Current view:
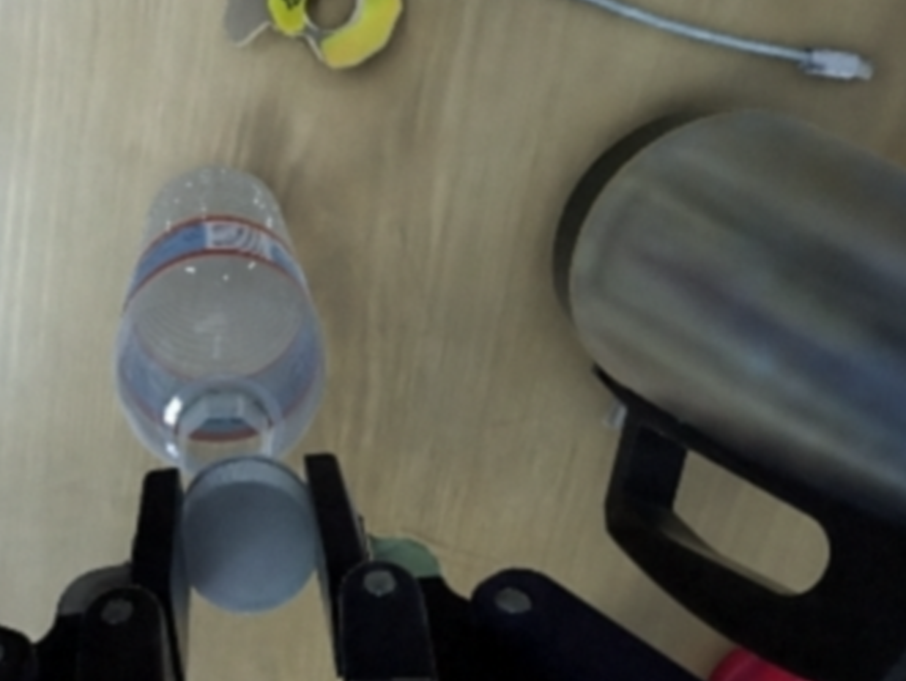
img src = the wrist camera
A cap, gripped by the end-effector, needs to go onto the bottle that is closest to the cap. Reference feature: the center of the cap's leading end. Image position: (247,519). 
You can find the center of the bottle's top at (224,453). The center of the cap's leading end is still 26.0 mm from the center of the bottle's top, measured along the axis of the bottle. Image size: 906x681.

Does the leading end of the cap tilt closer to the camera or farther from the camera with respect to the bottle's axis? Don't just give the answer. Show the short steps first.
Leading end at (247,519)
10 mm back along its center line: (248,542)
If it were straight, that would be at (250,552)
The difference has a component of 9.5 px closer to the camera
At about 4.24 px/mm, that's 9.5 / 4.24 = 2.2 mm
Its tail end leans asin(2.2 / 10) = 13° that way, so its leading end points farther from the camera
Answer: Farther
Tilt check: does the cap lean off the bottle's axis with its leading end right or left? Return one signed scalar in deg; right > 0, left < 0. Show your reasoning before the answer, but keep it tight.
Leading end at (247,519)
10 mm back along its center line: (248,542)
If it were straight, that would be at (250,552)
The difference has a component of 1.2 px left
At about 5.08 px/mm, that's 1.2 / 5.08 = 0.2 mm
Its tail end leans asin(0.2 / 10) = 1° that way, so its leading end points right
Answer: 1
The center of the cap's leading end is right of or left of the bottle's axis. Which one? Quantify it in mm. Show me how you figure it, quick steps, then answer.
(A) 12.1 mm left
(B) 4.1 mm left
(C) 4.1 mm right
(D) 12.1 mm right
Leading end at (247,519), bottle at (224,453)
Gap along the axis ≈ 26.0 mm
Pushed straight on, it lands at (241,449)
Its miss has a component of 17.2 px right
Scale that way ≈ 4.15 px/mm
Offset = 17.2 / 4.15 = 4.1 mm
Answer: C
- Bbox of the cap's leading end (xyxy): [178, 452, 316, 586]
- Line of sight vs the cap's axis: 25 deg
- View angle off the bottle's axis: 33 deg
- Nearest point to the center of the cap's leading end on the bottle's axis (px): (227,523)
